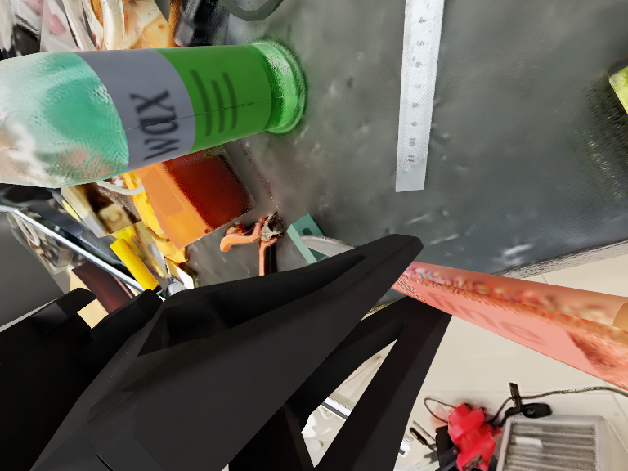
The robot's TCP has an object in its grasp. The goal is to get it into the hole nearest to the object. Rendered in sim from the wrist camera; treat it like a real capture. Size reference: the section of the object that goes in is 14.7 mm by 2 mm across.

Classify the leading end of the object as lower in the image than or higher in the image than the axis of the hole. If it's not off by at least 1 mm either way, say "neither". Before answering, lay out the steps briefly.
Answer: Leading end at (303, 241), hole at (311, 239)
Gap along the axis ≈ 4.3 mm
Pushed straight in, it lands at (302, 242)
Its miss has a component of 2.9 px down in the image
Scale that way ≈ 1.44 px/mm
Offset = 2.9 / 1.44 = 2.0 mm
=> lower
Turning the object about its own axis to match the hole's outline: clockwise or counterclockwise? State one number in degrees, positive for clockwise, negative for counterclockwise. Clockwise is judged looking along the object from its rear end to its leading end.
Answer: 12
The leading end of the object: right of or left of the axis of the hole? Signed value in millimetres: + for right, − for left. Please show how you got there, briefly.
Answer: Leading end at (303, 241), hole at (311, 239)
Gap along the axis ≈ 4.3 mm
Pushed straight in, it lands at (302, 242)
Its miss has a component of 9.1 px left
Scale that way ≈ 1.43 px/mm
Offset = 9.1 / 1.43 = 6.4 mm
=> -6.4
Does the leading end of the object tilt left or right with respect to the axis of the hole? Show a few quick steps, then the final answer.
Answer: Leading end at (303, 241)
50 mm back along its center line: (330, 248)
If it were straight, that would be at (316, 231)
The difference has a component of 13.7 px right
At about 1.87 px/mm, that's 13.7 / 1.87 = 7.3 mm
Its rear end leans asin(7.3 / 50) = 8° that way, so its leading end points left
=> left
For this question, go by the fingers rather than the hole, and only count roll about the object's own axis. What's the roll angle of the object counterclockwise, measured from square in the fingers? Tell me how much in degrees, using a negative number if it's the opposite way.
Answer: 11
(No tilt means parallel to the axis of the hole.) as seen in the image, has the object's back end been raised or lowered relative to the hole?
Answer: it's been lowered.
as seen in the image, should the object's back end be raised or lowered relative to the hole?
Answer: it should be raised.
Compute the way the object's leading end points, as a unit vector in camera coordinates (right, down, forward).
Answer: [-0.31, -0.06, 0.95]
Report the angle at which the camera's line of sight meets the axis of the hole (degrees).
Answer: 11
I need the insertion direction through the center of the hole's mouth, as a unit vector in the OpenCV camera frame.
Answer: [-0.17, 0.12, 0.98]
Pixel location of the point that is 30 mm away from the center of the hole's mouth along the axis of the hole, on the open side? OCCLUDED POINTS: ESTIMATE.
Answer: (319, 233)
